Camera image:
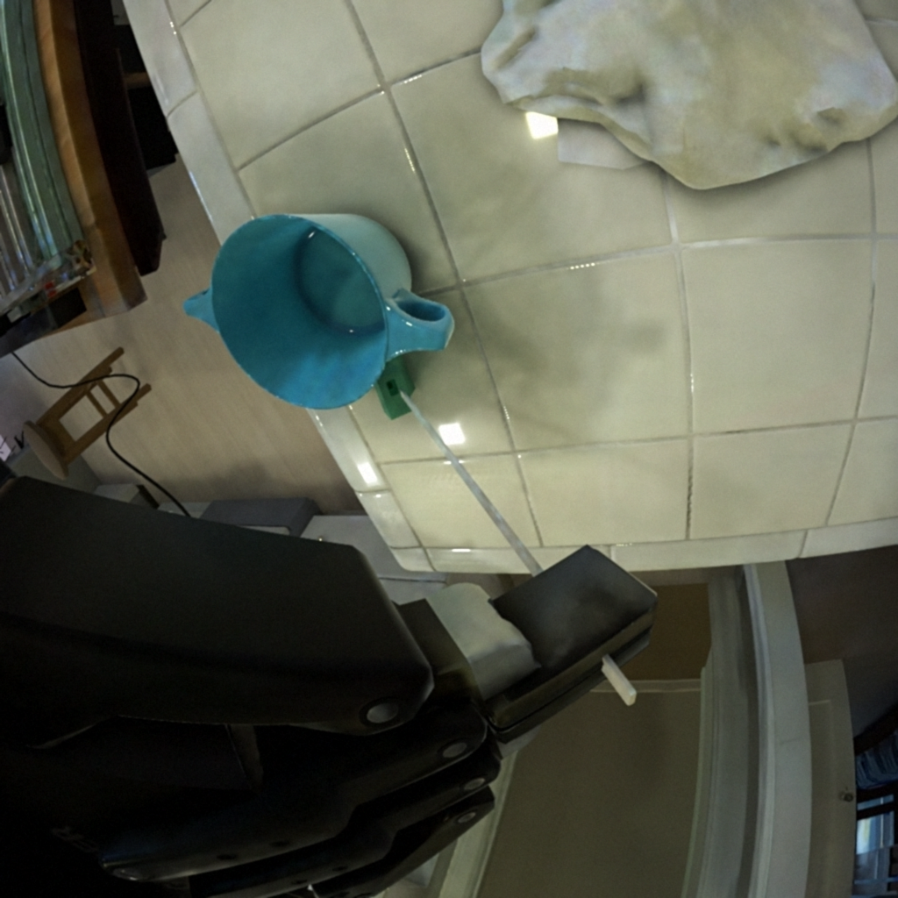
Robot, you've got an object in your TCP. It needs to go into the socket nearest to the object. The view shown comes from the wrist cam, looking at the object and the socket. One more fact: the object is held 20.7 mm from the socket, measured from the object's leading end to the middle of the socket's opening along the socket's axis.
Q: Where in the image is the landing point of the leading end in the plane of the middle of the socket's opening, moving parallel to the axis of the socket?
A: x=390, y=383
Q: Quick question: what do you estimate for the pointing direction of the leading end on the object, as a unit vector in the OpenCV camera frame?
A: [-0.30, -0.39, 0.87]
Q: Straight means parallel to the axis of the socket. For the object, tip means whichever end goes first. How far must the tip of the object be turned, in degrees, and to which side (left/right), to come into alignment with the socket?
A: 4 degrees, left
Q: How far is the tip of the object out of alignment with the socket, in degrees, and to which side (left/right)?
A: 4 degrees, right
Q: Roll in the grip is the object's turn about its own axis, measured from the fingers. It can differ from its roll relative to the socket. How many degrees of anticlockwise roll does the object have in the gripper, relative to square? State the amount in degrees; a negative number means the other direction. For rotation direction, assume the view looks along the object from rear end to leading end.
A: -1
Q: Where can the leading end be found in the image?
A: x=401, y=392
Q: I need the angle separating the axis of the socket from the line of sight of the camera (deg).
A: 20°
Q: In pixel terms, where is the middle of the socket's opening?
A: x=392, y=387
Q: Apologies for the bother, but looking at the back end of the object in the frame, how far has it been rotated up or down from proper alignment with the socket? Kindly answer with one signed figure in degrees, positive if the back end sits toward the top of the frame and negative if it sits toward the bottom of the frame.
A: -2°
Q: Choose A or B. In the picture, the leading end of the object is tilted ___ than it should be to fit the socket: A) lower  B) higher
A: B
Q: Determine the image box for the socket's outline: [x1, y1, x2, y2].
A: [385, 378, 399, 396]
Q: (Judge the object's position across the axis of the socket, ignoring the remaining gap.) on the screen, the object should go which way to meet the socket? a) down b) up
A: a
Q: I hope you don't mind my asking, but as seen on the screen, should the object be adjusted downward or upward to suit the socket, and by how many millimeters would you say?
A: Downward, 2.6 mm
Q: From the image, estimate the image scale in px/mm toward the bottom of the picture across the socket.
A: 1.8
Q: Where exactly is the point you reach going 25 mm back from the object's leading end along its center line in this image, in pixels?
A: x=413, y=408
